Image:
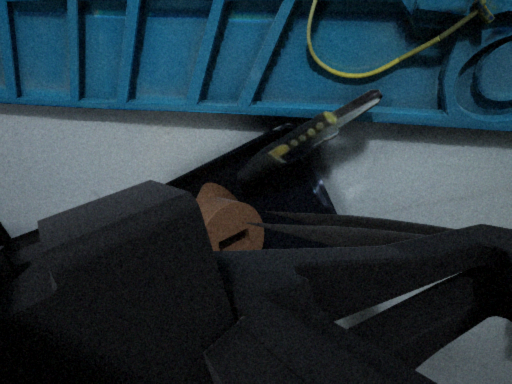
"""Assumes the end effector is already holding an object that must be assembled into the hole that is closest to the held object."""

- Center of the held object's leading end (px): [255, 216]
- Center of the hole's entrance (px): [234, 241]
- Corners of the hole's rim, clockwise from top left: [217, 242], [248, 227], [250, 240], [221, 256]
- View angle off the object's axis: 48°
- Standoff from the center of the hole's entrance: 16.3 mm
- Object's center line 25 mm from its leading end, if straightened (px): [297, 228]
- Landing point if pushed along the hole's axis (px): [234, 211]
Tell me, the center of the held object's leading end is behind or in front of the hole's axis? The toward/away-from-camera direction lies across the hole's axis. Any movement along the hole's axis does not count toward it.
In front
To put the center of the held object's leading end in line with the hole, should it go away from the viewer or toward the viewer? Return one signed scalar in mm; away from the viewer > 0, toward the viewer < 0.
6.4
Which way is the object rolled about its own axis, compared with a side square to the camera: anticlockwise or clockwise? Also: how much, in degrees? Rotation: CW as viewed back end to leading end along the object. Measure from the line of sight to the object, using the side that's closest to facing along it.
28° anticlockwise
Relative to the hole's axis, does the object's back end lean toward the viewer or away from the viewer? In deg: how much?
6° away
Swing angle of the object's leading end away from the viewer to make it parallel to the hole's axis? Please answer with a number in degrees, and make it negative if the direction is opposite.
6
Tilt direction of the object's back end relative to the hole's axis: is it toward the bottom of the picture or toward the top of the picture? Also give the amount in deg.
5° up
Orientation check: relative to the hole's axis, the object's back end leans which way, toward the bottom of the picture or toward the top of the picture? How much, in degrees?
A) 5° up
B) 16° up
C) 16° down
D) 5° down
A
